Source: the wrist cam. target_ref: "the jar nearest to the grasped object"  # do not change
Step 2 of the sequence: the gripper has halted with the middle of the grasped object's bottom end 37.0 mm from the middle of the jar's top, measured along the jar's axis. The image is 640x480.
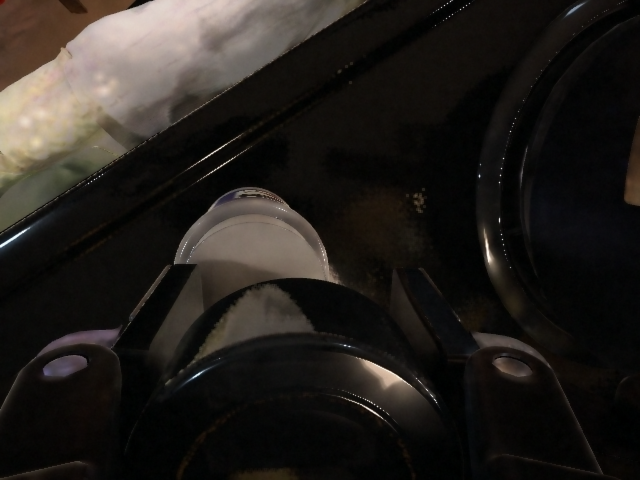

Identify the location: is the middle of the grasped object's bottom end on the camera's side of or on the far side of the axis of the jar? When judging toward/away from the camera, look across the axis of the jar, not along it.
Far side
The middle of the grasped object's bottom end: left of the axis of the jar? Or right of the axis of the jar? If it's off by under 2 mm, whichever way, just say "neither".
Right
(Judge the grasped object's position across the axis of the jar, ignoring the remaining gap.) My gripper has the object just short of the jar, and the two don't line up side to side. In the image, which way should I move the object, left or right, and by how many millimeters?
Left, 5.4 mm
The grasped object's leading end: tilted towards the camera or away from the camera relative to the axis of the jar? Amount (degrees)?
3 degrees towards
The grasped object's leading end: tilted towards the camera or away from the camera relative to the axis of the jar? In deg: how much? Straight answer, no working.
3 degrees towards
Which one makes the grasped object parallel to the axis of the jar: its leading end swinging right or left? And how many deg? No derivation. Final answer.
6 degrees left
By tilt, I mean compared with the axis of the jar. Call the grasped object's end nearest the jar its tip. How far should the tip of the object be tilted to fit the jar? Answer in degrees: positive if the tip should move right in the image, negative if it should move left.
-6°
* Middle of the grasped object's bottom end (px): (295, 397)
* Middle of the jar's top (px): (254, 296)
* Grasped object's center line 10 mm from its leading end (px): (296, 436)
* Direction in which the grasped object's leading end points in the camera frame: [-0.07, -0.23, 0.97]
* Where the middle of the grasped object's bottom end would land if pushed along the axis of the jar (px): (279, 321)
